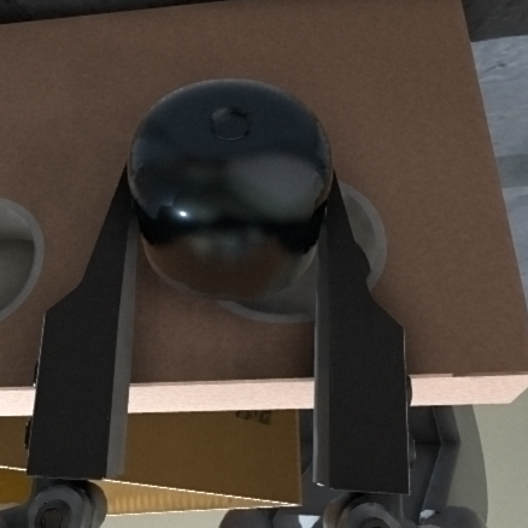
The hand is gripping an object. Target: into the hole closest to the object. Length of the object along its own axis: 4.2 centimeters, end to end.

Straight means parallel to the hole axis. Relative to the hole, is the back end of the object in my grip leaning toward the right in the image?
Yes
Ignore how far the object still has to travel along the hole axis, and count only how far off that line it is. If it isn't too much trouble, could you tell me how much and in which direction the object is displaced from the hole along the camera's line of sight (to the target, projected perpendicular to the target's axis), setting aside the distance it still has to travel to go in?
2.8 mm away from the camera
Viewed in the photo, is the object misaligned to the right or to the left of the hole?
Left
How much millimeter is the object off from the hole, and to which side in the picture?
11.6 mm to the left
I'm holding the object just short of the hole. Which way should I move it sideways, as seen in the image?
Right.
